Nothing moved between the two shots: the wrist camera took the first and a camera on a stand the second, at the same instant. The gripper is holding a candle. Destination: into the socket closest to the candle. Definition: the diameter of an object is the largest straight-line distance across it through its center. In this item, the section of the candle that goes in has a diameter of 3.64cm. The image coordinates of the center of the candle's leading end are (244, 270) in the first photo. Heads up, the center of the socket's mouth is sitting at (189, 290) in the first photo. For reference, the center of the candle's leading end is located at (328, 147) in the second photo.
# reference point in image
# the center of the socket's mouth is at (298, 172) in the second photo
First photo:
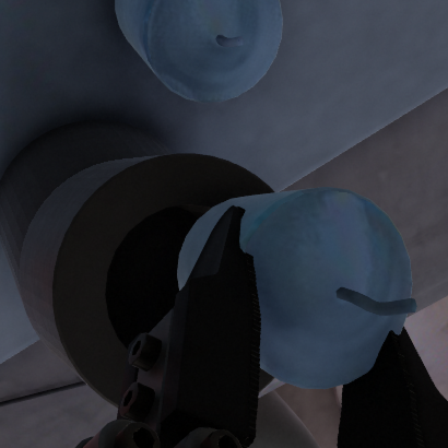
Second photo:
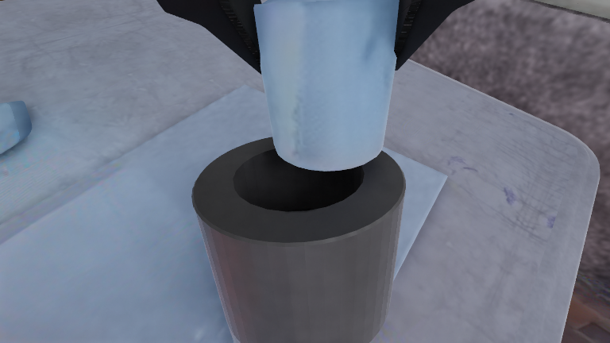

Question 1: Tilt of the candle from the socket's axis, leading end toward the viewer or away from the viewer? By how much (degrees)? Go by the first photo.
0°
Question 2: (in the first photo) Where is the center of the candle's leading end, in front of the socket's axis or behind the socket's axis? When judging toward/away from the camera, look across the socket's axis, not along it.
Behind
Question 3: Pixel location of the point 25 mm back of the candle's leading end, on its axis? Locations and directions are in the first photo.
(291, 281)
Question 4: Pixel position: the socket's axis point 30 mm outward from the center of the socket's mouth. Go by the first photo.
(238, 306)
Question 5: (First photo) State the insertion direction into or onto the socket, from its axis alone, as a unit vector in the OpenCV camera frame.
[-0.38, -0.09, 0.92]
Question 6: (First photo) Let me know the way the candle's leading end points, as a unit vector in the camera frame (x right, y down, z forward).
[-0.39, -0.09, 0.92]
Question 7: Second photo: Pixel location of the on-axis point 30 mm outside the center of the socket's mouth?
(290, 67)
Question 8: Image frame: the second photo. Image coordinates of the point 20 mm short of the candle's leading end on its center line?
(327, 83)
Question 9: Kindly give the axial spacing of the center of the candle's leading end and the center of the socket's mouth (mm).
3.7
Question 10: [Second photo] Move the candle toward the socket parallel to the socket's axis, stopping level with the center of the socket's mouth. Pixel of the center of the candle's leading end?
(328, 157)
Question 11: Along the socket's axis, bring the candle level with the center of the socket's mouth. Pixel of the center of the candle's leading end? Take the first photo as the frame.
(238, 268)
